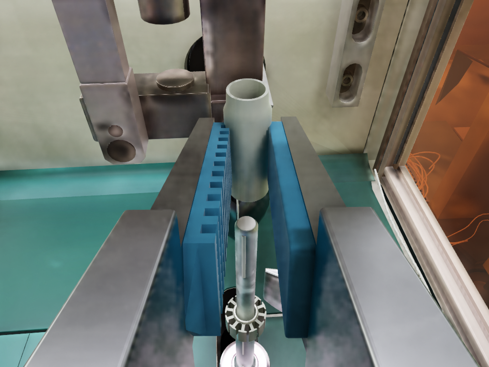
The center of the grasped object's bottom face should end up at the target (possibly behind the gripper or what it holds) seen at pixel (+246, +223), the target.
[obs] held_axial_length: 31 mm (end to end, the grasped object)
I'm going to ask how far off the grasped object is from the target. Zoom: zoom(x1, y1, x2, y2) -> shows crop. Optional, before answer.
zoom(180, 90, 400, 310)
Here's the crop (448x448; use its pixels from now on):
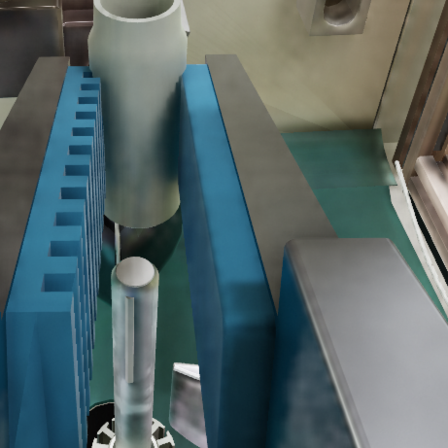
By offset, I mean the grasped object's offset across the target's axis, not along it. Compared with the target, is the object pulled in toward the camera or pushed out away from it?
Pulled in
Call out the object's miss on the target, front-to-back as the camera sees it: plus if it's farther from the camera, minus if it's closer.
-2.2 mm
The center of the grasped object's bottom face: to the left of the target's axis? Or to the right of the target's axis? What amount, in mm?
right, 0.5 mm
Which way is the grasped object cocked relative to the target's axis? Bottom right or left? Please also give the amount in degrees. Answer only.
right, 1 degree
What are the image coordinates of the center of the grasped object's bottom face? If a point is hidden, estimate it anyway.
(139, 200)
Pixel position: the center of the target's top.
(135, 271)
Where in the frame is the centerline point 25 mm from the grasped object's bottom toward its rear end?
(137, 42)
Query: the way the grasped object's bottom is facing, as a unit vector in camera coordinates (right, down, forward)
[0.02, 0.71, 0.71]
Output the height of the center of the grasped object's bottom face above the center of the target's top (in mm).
17.7 mm
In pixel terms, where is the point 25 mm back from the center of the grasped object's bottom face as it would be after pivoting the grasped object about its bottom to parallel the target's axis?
(141, 42)
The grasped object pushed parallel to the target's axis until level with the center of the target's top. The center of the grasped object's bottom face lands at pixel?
(138, 282)
